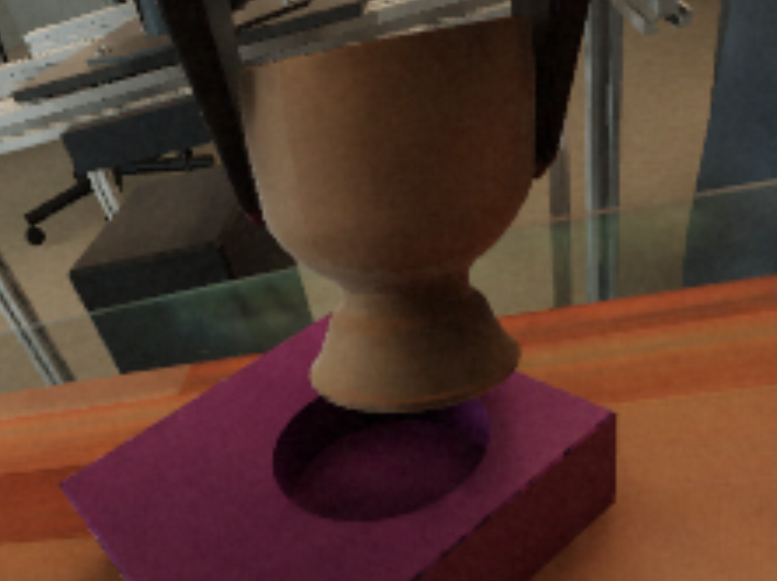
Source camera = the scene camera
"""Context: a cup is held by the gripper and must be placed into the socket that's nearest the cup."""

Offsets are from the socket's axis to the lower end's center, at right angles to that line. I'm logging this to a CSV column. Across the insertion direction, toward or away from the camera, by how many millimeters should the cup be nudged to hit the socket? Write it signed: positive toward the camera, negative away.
2
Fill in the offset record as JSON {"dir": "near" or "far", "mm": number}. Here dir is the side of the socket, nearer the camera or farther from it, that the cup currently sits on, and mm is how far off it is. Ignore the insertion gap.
{"dir": "far", "mm": 2}
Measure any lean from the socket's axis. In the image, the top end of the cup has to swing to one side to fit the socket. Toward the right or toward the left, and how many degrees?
Toward the left, 5.5°
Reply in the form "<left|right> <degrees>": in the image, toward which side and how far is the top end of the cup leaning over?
right 5.5
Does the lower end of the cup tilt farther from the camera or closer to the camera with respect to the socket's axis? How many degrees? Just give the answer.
12.1° closer
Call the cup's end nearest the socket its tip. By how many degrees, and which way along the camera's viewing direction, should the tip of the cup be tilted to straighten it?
12.1° away from the camera
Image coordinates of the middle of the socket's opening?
(377, 438)
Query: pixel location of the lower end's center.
(413, 368)
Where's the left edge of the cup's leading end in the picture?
(312, 384)
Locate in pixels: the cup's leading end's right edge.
(516, 352)
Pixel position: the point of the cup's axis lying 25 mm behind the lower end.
(399, 243)
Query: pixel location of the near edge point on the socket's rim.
(392, 518)
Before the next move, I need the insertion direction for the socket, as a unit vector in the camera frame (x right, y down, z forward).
[0.26, 0.74, 0.62]
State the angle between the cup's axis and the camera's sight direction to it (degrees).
67.4
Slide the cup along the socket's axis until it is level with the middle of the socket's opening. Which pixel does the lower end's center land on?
(424, 421)
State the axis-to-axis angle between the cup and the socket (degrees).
13.3
